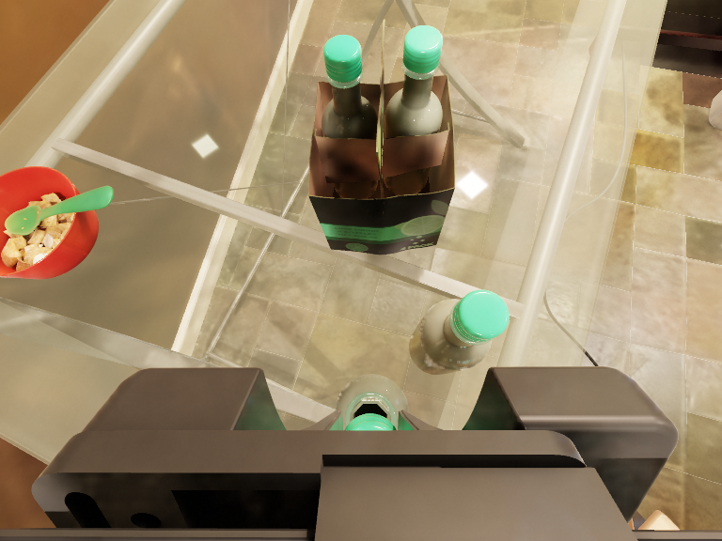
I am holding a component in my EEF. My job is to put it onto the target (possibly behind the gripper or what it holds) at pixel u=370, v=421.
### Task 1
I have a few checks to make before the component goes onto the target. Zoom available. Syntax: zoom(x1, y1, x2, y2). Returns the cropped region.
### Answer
zoom(270, 350, 430, 510)
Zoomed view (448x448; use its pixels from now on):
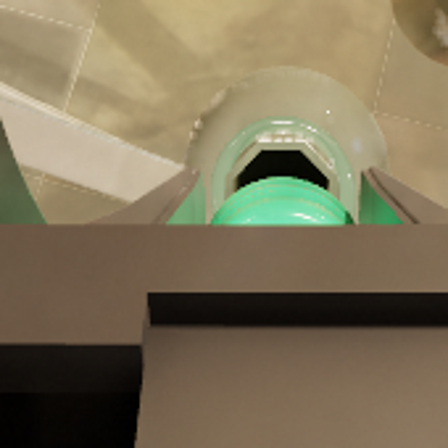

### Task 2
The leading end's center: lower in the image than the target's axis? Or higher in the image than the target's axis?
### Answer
lower

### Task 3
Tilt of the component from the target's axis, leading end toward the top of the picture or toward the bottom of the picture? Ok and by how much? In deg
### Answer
Hard to tell from this view: probably between 43 degrees up and 2 degrees down. A closer look or another angle would help.
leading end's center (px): (282,264)
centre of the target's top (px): (281,200)
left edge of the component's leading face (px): (199,264)
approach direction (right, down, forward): [0.04, 0.32, 0.95]
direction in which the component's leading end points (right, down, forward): [0.01, 0.18, 0.98]

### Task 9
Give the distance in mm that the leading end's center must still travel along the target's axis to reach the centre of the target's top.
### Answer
Can't tell exactly from nearly end-on: probably 1 to 20 mm. A side view would help.
